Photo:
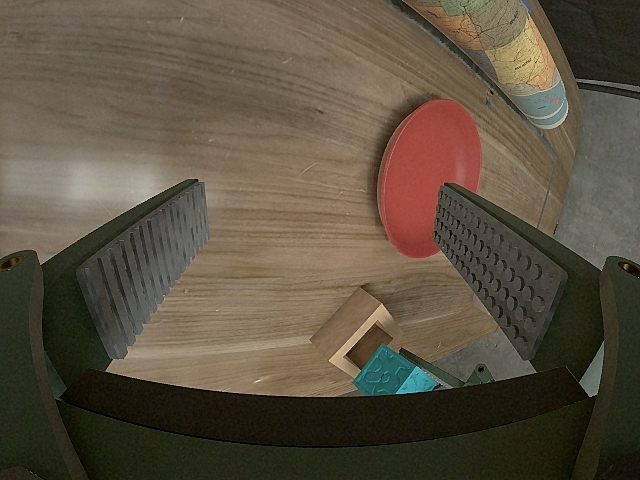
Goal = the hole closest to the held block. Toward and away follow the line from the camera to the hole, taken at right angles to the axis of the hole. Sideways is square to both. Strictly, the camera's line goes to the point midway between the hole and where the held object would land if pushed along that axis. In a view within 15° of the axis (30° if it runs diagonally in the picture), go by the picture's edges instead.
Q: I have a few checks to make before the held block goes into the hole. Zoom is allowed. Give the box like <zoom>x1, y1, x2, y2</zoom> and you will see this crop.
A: <zoom>290, 260, 420, 390</zoom>
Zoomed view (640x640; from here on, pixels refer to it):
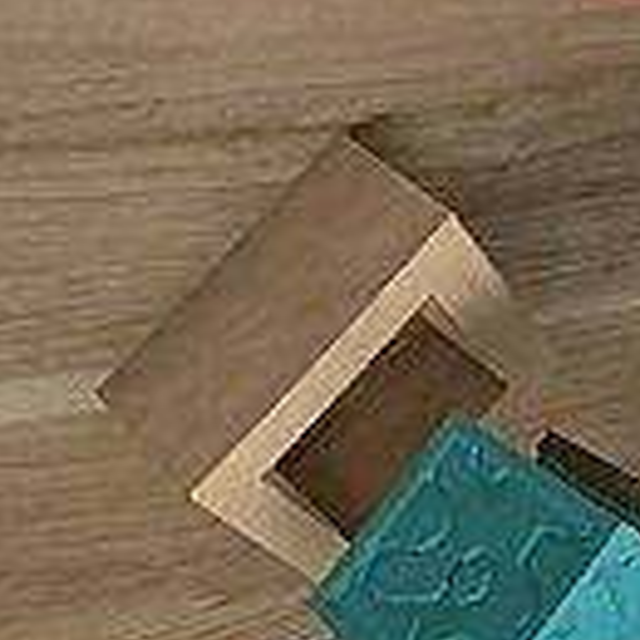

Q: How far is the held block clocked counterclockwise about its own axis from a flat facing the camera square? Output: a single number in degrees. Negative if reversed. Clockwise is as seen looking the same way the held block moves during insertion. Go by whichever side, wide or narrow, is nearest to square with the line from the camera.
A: 4

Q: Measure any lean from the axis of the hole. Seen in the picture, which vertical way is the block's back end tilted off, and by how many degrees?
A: Up, 3°

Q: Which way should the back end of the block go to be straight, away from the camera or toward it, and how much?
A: Away from the camera, 12 degrees.

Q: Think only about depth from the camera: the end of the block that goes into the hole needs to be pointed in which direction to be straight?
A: Toward the camera

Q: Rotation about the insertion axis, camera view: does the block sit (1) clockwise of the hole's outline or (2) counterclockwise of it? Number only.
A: 2

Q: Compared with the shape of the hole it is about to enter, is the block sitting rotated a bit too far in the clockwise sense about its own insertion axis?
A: No

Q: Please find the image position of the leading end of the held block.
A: (444, 548)

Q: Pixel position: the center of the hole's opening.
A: (393, 430)

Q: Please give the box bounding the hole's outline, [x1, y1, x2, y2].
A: [259, 292, 510, 550]

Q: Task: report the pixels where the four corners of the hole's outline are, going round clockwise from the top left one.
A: (431, 292), (510, 385), (358, 550), (259, 478)

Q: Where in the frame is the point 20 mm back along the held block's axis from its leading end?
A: (503, 594)

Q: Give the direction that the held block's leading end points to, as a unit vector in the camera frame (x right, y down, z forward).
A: [-0.46, -0.17, 0.87]

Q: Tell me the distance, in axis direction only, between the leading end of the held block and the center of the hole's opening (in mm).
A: 28.0

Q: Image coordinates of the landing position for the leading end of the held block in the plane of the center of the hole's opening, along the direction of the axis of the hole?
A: (362, 473)
